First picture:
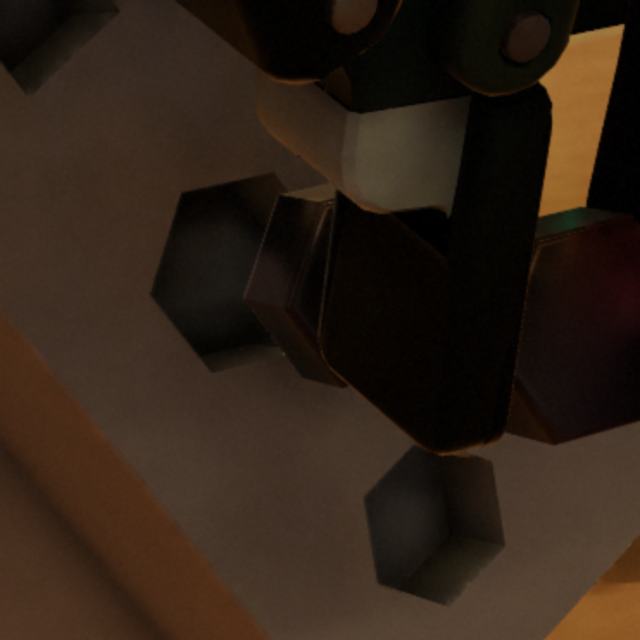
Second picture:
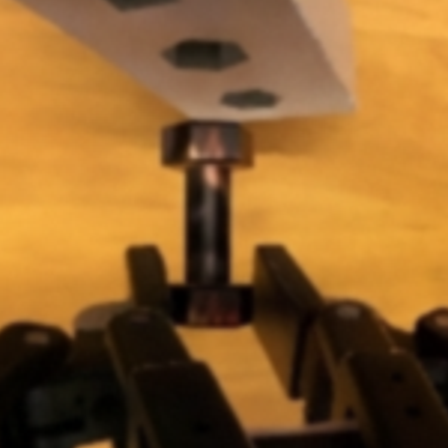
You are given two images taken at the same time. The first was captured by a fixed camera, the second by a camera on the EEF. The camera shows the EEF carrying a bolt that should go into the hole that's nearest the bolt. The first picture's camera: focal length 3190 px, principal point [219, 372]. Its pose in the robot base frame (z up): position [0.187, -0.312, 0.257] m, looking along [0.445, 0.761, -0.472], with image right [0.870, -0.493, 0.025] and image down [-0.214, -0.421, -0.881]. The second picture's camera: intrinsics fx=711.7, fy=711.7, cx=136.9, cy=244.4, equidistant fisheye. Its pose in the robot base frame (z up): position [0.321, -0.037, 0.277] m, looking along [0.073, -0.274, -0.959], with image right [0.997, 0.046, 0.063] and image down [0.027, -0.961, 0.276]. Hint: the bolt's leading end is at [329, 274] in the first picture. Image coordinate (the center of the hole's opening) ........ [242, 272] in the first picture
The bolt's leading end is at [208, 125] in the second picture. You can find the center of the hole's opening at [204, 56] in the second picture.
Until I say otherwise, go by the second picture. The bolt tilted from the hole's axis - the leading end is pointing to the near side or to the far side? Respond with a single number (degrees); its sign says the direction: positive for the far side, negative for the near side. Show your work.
If it were straight, the bolt would be seen about 74° from end-on
It's seen about 79° from end-on
Its back end leans 79 - 74 = 5° to the far side, so its leading end points to the near side
Final answer: -5
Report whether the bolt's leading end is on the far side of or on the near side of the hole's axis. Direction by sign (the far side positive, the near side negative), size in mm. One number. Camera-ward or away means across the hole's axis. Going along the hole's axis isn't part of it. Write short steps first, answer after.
The second picture: leading end at [208, 125], hole at [204, 56]
The first picture: leading end at [329, 274], hole at [242, 272]
Let g be the gap along the axis, d the offset away from the second picture's camera, and s the offset to the right in the second picture
s ≈ 0.8 mm
In the second picture it looks 16.9 mm out along the axis: 0.93 g + 0.36 d = 16.9
In the first picture it looks -0.5 mm across the axis (down is positive): 0.91 d - 0.42 s = -0.5
Solving: g = 18.2 mm, d = -0.2 mm
Final answer: -0.2
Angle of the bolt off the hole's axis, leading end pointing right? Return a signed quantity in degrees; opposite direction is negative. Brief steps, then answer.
Leading end at [208, 125]
30 mm back along its center line: [207, 249]
If it were straight, that would be at [207, 248]
The difference has a component of 0.3 px right
At about 4.21 px/mm, that's 0.3 / 4.21 = 0.1 mm
Its back end leans asin(0.1 / 30) = 0° that way
Final answer: 0
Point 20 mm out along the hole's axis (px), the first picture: [332, 278]
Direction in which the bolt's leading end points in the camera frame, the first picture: [-0.49, -0.14, 0.86]
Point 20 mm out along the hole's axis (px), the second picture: [204, 132]
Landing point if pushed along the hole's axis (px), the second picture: [207, 55]
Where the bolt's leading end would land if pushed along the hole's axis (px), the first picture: [248, 268]
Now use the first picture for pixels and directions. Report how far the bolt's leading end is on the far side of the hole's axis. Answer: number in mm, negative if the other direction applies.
0.6
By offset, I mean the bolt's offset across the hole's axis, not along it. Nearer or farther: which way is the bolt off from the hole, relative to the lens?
Farther
